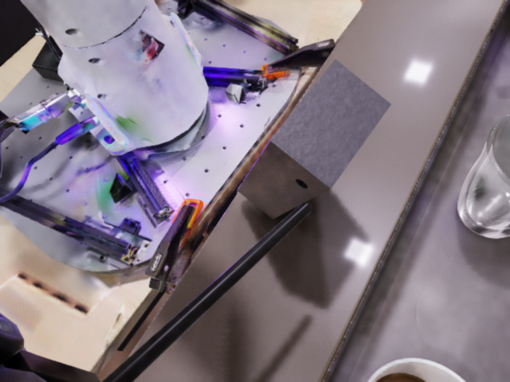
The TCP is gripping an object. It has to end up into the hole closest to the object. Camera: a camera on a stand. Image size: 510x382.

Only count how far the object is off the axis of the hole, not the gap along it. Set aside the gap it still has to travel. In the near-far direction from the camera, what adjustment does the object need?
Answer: Move it farther from the camera.

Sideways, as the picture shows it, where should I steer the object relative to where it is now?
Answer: Further left

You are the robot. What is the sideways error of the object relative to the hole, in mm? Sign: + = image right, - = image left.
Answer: +6.9 mm

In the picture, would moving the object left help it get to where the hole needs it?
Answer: Yes

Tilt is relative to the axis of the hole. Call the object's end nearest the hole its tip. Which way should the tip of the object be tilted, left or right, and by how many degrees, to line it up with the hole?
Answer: Left, 10 degrees

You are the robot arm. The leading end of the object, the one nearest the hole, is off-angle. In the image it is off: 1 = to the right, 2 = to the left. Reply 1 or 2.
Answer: 1

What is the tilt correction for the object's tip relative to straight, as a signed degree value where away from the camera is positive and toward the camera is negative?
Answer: -12°
